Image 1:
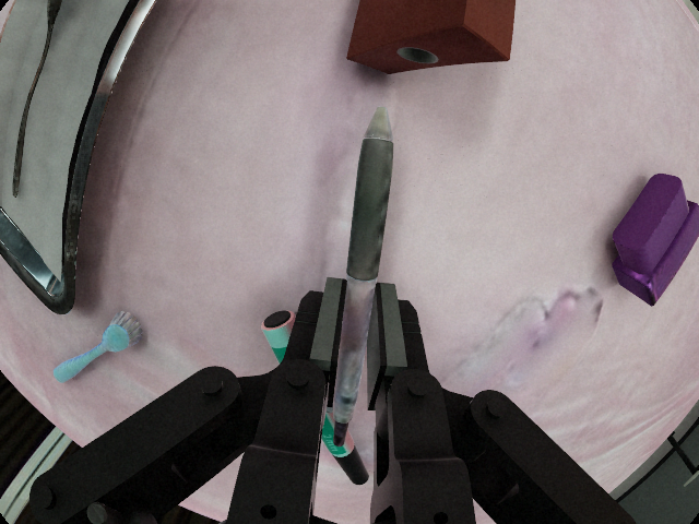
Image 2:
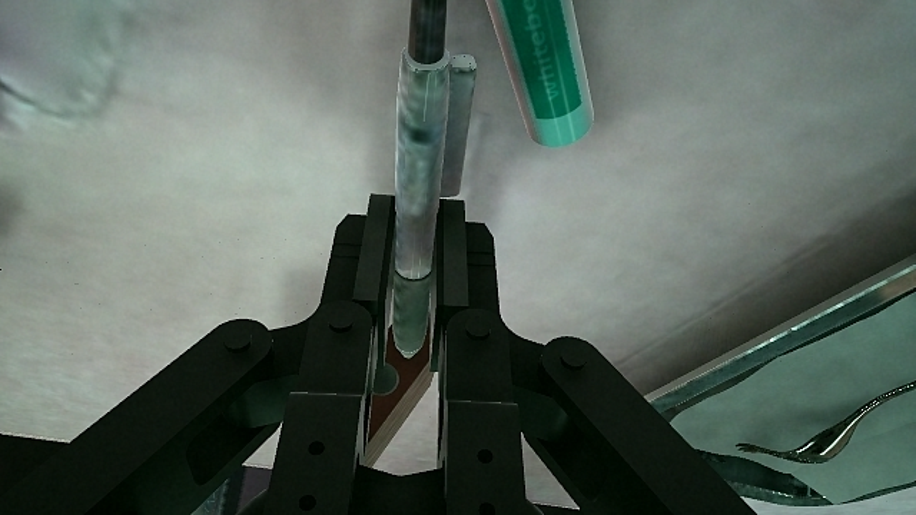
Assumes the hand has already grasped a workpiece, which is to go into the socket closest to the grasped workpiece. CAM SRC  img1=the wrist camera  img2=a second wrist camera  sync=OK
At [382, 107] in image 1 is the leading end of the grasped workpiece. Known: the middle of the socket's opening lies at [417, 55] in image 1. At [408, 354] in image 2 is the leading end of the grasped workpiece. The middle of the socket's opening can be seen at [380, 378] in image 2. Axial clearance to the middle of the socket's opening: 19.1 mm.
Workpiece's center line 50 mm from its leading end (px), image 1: [363, 266]
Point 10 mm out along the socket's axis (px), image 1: [411, 84]
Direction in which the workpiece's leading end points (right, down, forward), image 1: [0.10, -0.94, -0.33]
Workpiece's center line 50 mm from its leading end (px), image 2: [412, 270]
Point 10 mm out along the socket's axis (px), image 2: [383, 365]
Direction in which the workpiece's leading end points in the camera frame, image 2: [-0.08, 0.56, 0.83]
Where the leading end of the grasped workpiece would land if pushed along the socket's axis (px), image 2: [401, 379]
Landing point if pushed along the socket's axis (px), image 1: [393, 50]
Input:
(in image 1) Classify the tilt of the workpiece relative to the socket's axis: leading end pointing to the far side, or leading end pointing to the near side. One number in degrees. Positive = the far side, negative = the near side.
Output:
1
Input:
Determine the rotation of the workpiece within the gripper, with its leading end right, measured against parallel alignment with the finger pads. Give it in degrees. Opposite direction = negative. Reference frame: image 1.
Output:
0
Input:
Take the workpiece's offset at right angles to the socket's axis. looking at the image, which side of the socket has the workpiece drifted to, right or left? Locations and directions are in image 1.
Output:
left
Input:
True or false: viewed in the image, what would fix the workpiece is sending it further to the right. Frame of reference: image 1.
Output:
True
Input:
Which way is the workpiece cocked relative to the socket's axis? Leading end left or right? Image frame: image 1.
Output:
Left
